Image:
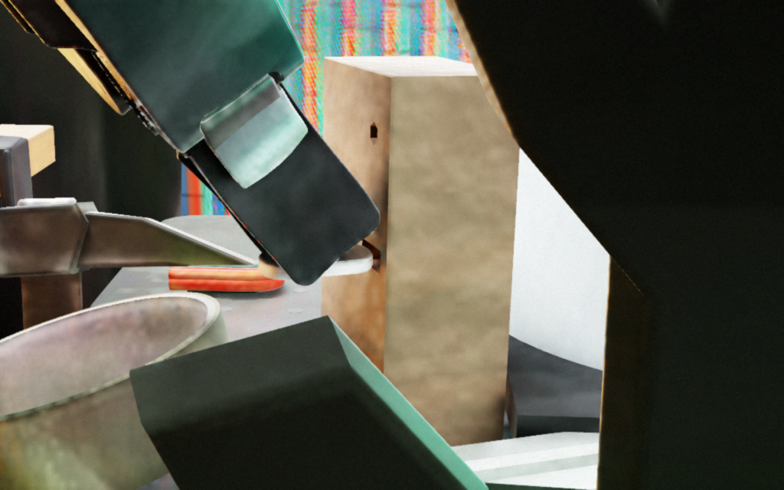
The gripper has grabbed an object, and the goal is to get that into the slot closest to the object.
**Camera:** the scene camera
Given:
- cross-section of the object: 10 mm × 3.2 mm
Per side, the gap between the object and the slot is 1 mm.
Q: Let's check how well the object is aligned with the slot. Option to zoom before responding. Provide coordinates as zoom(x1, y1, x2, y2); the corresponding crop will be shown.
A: zoom(250, 150, 490, 390)
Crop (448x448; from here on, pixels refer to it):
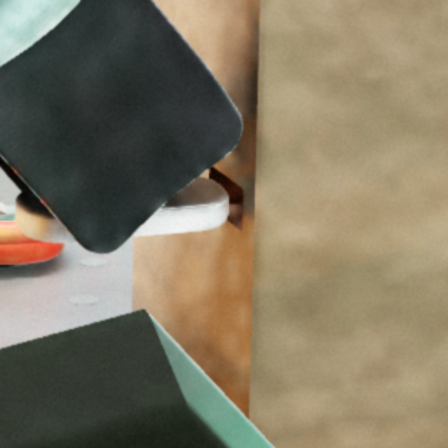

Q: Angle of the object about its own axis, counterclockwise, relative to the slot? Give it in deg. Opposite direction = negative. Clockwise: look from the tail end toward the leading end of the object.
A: -7

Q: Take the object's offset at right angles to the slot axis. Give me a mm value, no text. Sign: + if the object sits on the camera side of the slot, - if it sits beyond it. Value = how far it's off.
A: 5.2

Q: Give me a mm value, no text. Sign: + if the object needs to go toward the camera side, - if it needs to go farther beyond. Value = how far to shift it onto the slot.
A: -5.2

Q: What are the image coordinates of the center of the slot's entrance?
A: (225, 197)

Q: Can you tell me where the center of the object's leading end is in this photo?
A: (224, 199)

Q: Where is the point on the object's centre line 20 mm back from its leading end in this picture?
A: (52, 214)

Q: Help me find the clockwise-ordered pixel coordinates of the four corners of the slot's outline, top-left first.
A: (209, 163), (243, 188), (242, 232), (208, 205)

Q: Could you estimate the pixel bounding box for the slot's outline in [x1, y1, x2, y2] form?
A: [208, 163, 243, 232]

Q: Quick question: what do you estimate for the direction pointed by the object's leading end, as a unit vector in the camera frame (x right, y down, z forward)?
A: [0.94, -0.08, 0.34]

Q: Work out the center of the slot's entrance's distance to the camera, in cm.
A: 23.0 cm

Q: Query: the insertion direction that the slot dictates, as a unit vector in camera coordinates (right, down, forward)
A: [0.94, -0.06, 0.34]

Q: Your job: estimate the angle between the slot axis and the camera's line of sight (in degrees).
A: 71°

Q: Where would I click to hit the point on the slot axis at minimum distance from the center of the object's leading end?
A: (209, 198)

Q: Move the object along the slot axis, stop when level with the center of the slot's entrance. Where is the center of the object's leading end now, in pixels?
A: (240, 198)
